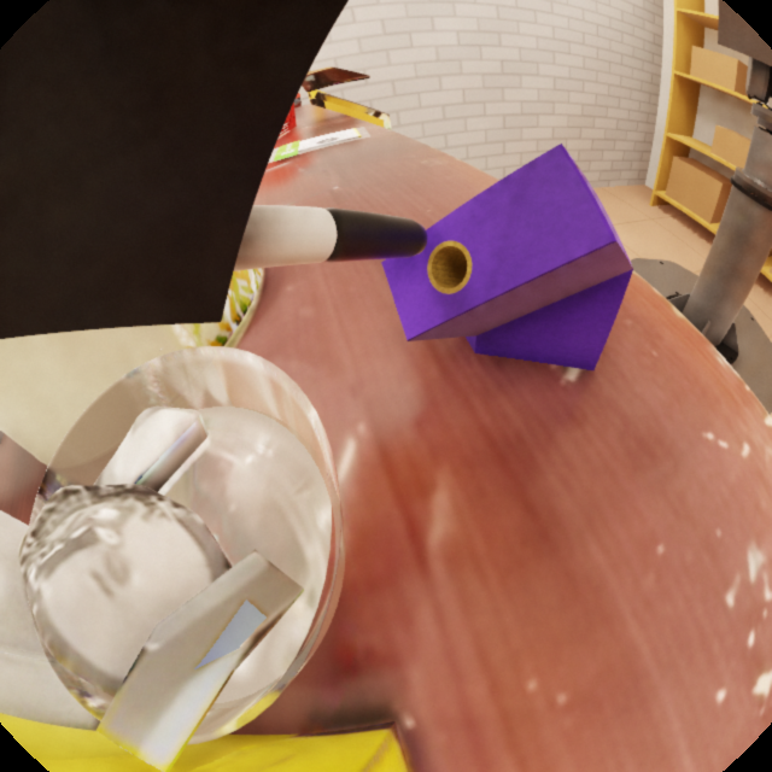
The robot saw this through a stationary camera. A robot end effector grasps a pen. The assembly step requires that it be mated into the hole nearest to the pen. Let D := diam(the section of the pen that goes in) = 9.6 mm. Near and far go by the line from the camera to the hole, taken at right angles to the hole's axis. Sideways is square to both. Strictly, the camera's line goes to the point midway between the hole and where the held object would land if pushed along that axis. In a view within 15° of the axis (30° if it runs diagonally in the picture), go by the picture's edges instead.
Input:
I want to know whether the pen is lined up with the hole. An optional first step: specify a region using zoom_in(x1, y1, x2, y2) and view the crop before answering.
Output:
zoom_in(250, 60, 530, 340)
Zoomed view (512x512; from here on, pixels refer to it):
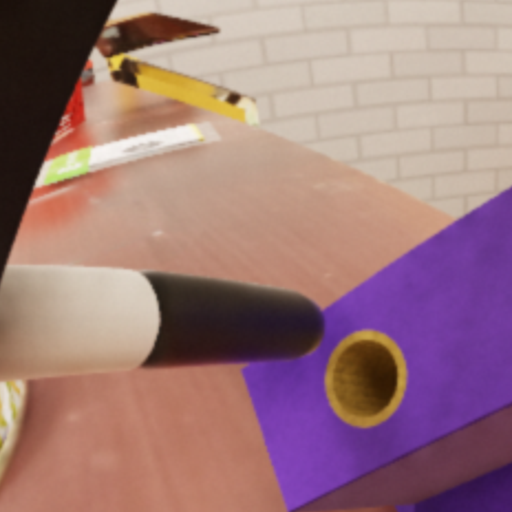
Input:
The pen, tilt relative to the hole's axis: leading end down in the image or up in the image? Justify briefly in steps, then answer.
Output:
Leading end at (303, 326)
30 mm back along its center line: (117, 320)
If it were straight, that would be at (100, 286)
The difference has a component of 31.4 px down in the image
At about 10.33 px/mm, that's 31.4 / 10.33 = 3.0 mm
Its rear end leans asin(3.0 / 30) = 6° that way, so its leading end points up in the image
=> up
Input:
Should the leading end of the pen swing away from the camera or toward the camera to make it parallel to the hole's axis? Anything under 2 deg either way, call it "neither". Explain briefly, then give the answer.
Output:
Leading end at (303, 326)
30 mm back along its center line: (117, 320)
If it were straight, that would be at (100, 286)
The difference has a component of 18.9 px toward the camera
At about 5.54 px/mm, that's 18.9 / 5.54 = 3.4 mm
Its rear end leans asin(3.4 / 30) = 7° that way, so its leading end points away from the camera
=> toward
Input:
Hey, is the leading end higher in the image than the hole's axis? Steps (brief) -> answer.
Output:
Leading end at (303, 326), hole at (364, 378)
Gap along the axis ≈ 7.2 mm
Pushed straight in, it lands at (338, 335)
Its miss has a component of 36.4 px up in the image
Scale that way ≈ 7.35 px/mm
Offset = 36.4 / 7.35 = 5.0 mm
=> yes
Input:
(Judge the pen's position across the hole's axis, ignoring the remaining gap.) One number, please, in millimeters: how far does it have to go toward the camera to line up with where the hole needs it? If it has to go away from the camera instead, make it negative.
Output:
+5.7 mm
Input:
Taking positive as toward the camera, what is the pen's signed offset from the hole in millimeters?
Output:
-5.7 mm
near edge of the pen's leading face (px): (330, 331)
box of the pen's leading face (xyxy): [278, 295, 330, 357]
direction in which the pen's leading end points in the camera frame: [0.64, -0.29, 0.72]
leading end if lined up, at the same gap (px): (330, 372)
